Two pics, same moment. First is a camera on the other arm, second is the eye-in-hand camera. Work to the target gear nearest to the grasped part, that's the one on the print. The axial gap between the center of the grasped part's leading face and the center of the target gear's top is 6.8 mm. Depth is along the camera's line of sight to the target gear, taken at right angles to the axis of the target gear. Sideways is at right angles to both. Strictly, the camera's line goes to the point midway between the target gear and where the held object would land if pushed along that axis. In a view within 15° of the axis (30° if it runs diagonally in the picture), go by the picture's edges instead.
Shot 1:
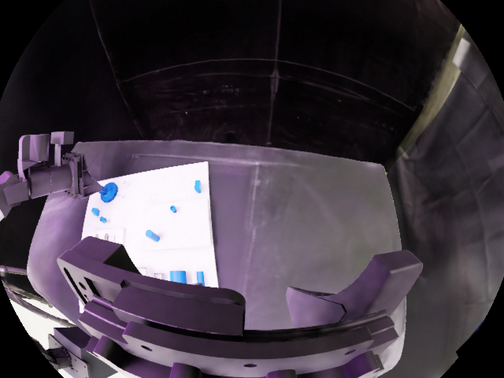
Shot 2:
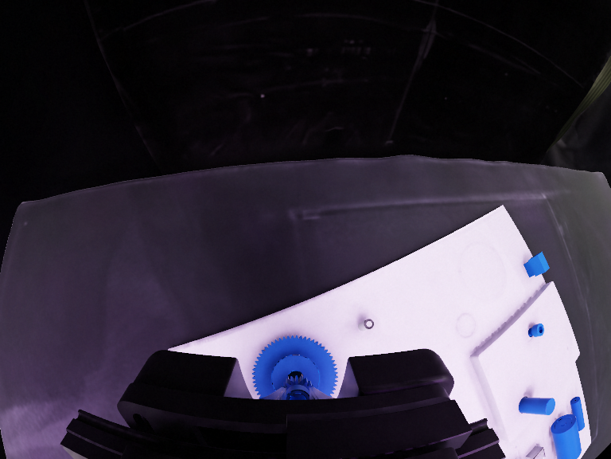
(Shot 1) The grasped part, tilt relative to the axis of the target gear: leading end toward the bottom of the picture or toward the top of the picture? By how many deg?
Unclear from this view: probably between 25 degrees up and 14 degrees down. A closer look or another angle would help.
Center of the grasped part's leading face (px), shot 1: (103, 190)
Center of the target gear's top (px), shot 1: (105, 189)
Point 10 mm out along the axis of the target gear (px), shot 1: (103, 187)
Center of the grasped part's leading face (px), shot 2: (297, 390)
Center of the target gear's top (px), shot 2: (295, 378)
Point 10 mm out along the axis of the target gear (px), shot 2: (296, 379)
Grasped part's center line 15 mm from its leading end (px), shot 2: (297, 398)
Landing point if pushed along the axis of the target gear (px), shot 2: (297, 389)
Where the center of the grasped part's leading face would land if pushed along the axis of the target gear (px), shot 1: (104, 192)
